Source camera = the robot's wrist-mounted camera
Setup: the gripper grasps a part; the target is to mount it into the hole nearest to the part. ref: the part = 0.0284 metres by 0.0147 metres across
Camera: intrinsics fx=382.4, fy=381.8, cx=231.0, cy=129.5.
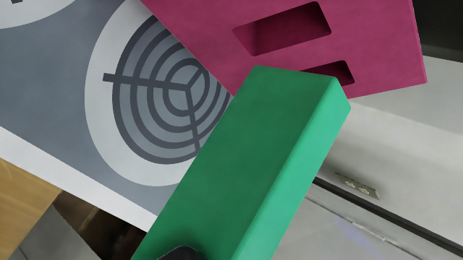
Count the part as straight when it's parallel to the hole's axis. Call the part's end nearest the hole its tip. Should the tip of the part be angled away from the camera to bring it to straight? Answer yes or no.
yes

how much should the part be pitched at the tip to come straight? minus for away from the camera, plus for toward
-6°

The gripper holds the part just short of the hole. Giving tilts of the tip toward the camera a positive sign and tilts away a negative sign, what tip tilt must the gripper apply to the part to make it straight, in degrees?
-6°

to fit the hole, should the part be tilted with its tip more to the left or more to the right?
left

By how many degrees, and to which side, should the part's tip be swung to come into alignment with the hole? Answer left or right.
27 degrees, left

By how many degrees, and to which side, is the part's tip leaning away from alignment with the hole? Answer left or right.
27 degrees, right

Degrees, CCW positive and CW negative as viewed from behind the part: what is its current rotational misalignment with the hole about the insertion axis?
2°

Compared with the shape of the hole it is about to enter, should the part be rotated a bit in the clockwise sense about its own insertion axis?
Yes

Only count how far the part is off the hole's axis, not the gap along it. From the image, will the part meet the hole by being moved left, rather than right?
Yes

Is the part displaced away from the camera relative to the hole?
No
